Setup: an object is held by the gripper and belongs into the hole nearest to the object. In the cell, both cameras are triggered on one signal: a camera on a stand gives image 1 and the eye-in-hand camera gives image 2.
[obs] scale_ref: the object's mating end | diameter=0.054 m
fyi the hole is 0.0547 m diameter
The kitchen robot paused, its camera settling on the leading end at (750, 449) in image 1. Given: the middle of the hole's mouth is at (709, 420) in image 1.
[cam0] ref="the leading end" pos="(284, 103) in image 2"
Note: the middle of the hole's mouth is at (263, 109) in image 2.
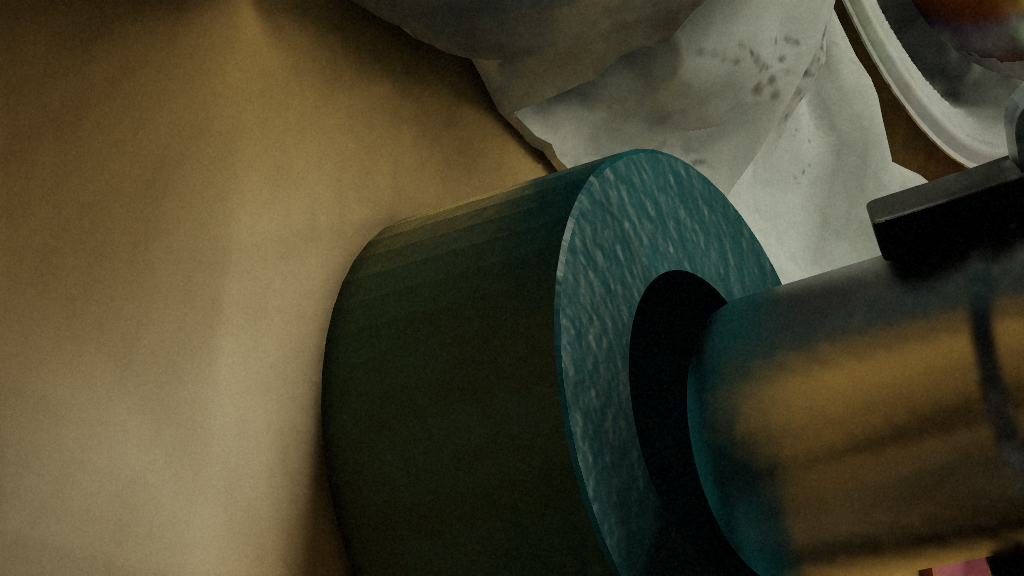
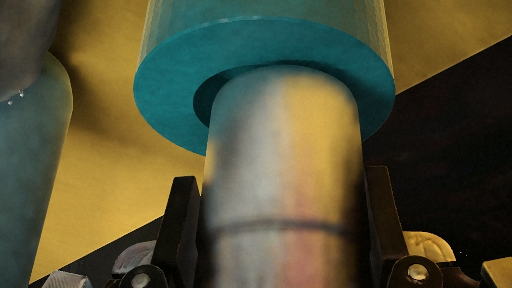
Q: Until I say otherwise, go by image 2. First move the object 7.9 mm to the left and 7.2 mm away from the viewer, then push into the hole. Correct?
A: Yes. It's already straight, so go ahead.
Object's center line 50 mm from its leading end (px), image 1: (1010, 385)
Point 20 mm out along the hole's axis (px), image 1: (810, 396)
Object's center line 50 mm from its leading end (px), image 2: (282, 232)
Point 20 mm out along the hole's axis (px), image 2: (262, 154)
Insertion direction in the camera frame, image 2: [0.03, -0.87, 0.49]
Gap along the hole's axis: 2.3 mm
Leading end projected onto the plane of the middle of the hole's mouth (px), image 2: (284, 98)
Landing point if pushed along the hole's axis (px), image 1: (739, 452)
